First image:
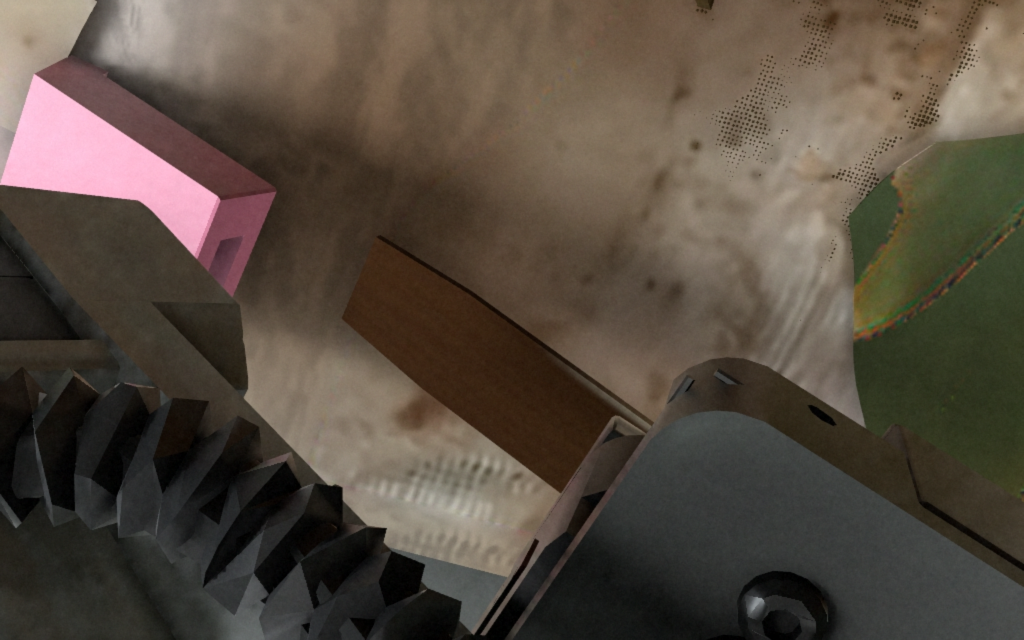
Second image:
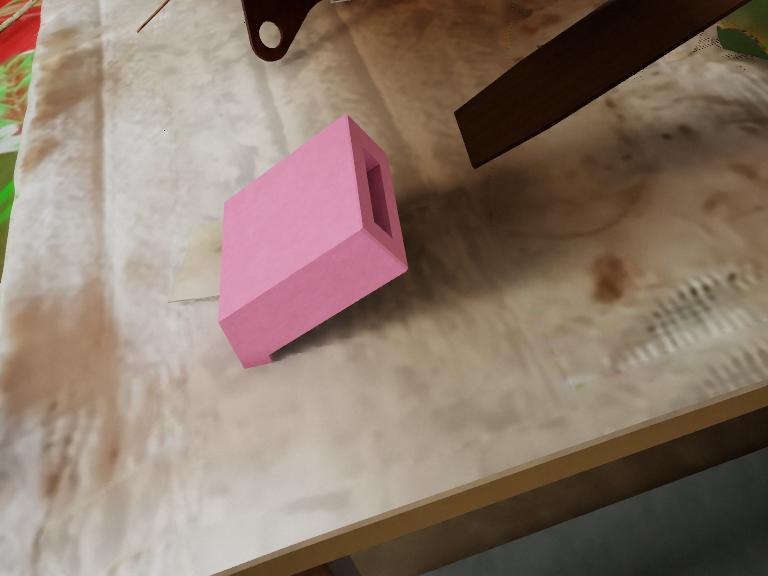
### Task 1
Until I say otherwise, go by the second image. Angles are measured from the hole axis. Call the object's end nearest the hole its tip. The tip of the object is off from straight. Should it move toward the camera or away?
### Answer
toward

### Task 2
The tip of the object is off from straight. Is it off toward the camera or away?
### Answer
away

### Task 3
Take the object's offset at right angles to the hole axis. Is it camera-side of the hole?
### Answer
No.

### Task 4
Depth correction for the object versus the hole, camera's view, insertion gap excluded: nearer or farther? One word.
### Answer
nearer

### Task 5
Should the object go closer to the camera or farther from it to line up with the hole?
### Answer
Closer
